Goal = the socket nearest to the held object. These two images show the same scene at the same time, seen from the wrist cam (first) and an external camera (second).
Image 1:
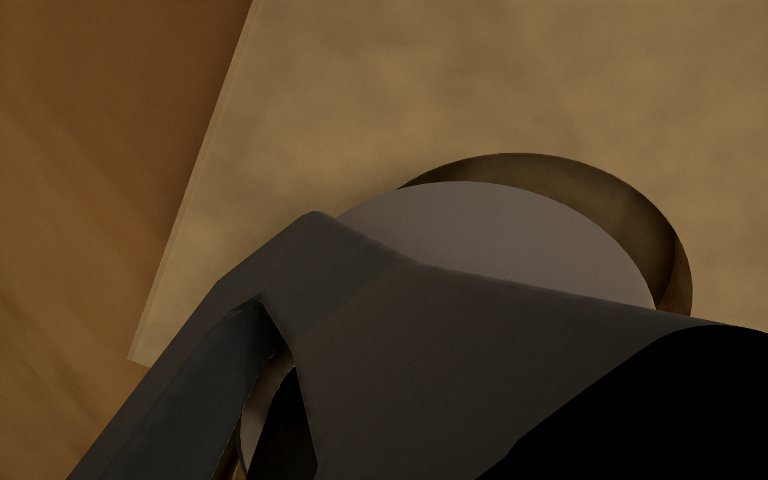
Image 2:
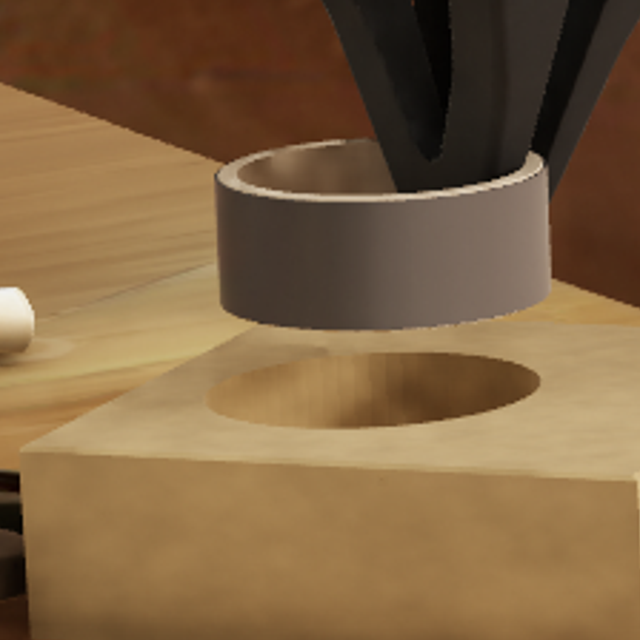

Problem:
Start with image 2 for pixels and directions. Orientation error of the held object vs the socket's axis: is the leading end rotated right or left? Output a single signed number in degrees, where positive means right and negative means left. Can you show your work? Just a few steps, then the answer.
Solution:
Leading end at x=385, y=298
10 mm back along its center line: x=382, y=225
If it were straight, that would be at x=381, y=225
The difference has a component of 1.1 px right
At about 7.46 px/mm, that's 1.1 / 7.46 = 0.1 mm
Its rear end leans asin(0.1 / 10) = 1° that way, so its leading end points left
=> -1
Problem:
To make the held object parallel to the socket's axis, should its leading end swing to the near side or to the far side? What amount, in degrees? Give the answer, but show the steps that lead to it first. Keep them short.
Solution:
If it were straight, the held object would be seen about 78° from end-on
It's seen about 78° from end-on
Its rear end leans 78 - 78 = 0°
=> 0°
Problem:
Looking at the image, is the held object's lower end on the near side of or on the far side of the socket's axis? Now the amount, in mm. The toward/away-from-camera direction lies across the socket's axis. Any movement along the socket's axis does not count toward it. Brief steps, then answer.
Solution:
Image 2: leading end at x=385, y=298, socket at x=372, y=389
Image 1: leading end at x=460, y=348, socket at x=509, y=310
Let g be the gap along the axis, d the offset away from image 2's camera, and s the offset to the right in image 2
s ≈ 2.4 mm
In image 2 it looks 12.2 mm out along the axis: 0.97 g + 0.22 d = 12.2
In image 1 it looks -6.0 mm across the axis (right is positive): -0.99 d + 0.11 s = -6.0
Solving: g = 11.1 mm, d = 6.3 mm
=> 6.3 mm to the far side
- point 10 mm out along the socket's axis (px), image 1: x=512, y=361
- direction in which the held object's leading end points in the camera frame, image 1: [0.10, -0.52, 0.85]
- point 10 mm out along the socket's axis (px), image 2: x=368, y=317
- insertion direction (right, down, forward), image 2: [0.05, 0.97, 0.22]
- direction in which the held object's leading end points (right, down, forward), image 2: [0.04, 0.98, 0.21]
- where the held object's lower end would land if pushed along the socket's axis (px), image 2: x=390, y=378
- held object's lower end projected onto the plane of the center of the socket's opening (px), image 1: x=462, y=292
